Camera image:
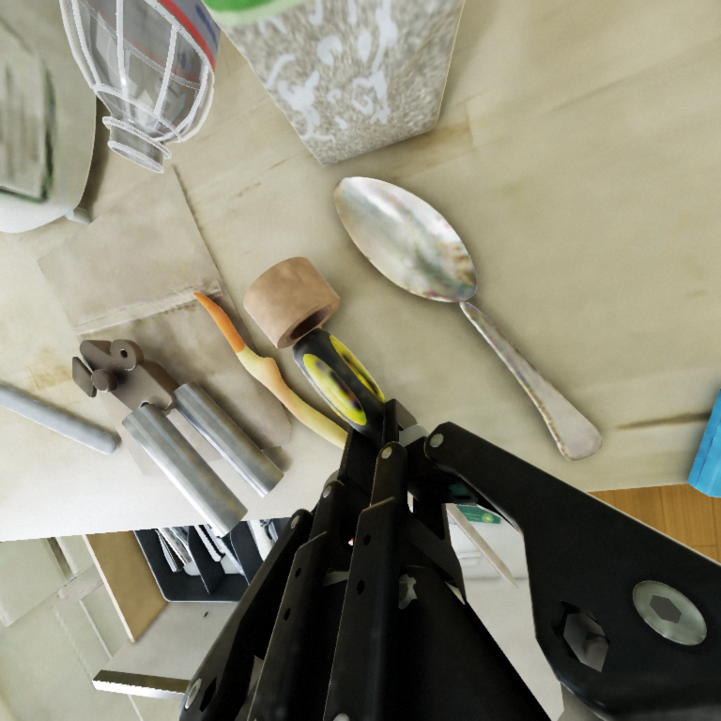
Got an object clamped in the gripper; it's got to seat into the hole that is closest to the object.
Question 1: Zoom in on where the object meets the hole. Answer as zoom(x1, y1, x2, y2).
zoom(220, 260, 410, 450)
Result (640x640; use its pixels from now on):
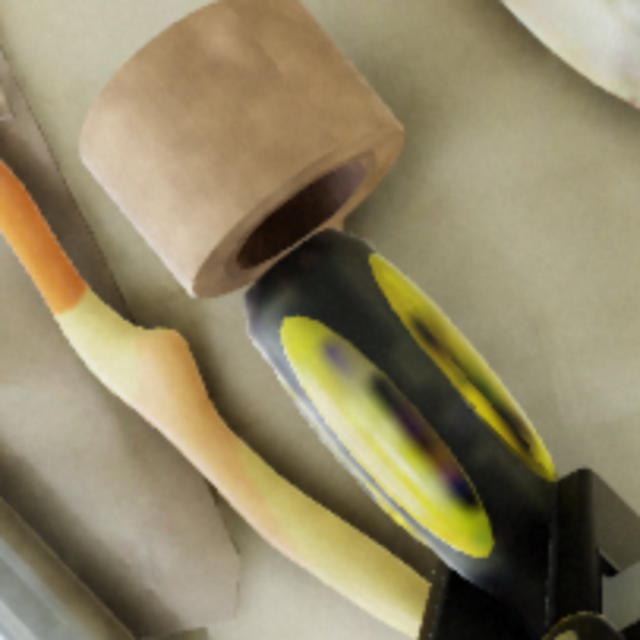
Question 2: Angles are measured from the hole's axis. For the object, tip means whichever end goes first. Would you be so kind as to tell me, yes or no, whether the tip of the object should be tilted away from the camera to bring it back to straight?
Yes
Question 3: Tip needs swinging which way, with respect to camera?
Away from the camera.
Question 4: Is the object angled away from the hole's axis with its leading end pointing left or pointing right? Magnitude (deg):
left, 1.3 degrees
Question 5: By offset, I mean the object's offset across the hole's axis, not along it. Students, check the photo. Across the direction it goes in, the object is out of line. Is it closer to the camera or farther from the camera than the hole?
Farther
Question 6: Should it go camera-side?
Yes.
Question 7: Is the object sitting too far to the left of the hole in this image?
Yes
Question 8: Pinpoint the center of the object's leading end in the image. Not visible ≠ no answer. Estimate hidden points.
(284, 258)
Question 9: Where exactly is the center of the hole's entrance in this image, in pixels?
(303, 216)
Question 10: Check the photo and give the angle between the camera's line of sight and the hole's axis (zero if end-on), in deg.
76.3 degrees
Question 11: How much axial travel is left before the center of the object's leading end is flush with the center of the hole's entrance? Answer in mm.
2.7 mm
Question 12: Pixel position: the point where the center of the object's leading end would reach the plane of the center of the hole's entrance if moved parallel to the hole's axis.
(273, 245)
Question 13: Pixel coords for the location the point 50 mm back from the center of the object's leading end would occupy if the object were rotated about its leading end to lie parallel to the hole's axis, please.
(482, 503)
